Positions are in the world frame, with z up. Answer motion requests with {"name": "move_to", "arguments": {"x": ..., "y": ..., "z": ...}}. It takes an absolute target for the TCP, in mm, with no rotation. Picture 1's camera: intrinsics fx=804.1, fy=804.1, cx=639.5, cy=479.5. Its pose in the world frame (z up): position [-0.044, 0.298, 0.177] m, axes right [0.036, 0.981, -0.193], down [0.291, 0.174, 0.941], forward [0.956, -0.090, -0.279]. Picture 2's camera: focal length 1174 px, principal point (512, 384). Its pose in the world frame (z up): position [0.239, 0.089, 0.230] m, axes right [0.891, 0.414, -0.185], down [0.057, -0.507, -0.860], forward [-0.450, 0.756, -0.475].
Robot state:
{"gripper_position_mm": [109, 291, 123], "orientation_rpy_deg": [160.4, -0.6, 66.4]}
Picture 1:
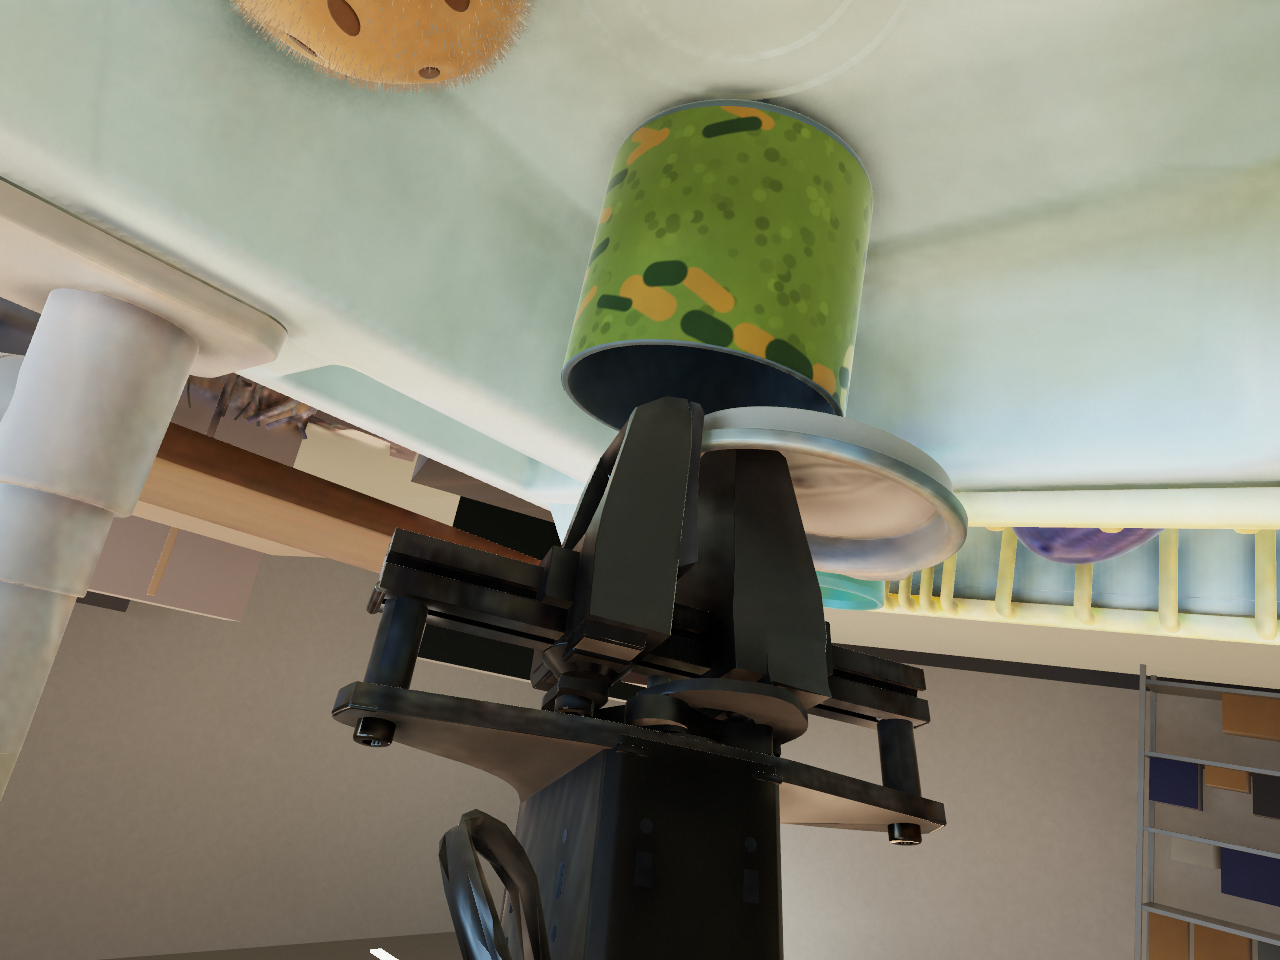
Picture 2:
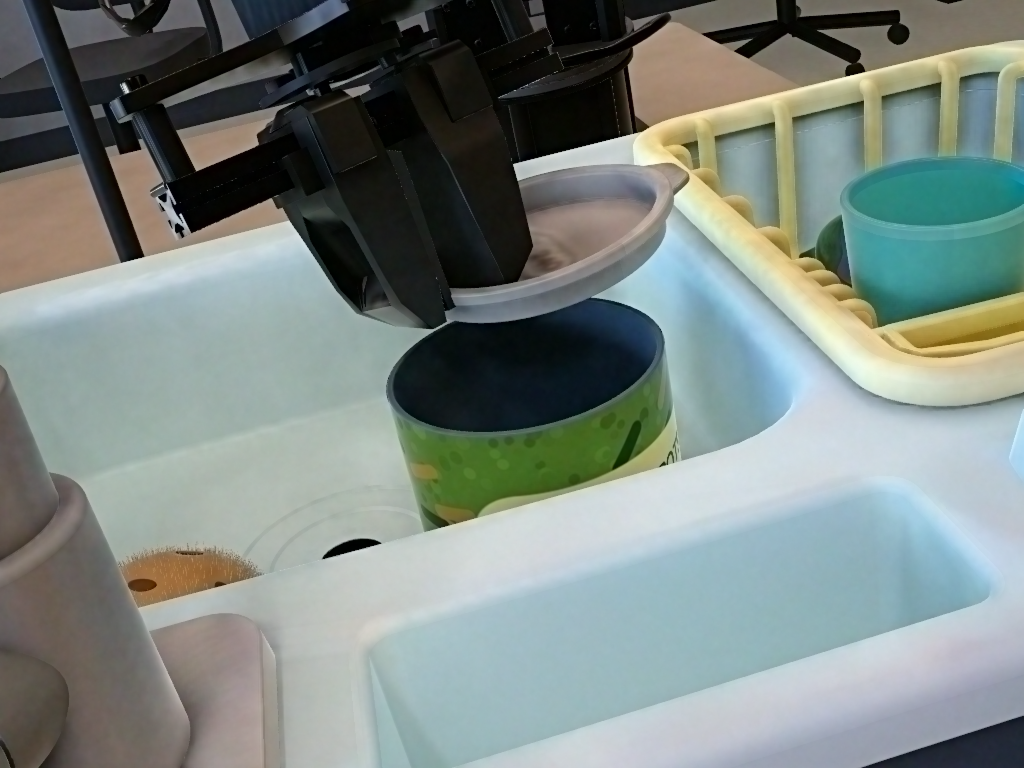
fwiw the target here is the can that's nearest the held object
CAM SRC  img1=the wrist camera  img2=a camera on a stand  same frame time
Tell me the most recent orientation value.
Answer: [160.4, -0.6, 66.4]
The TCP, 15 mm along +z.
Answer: {"name": "move_to", "arguments": {"x": 109, "y": 291, "z": 138}}
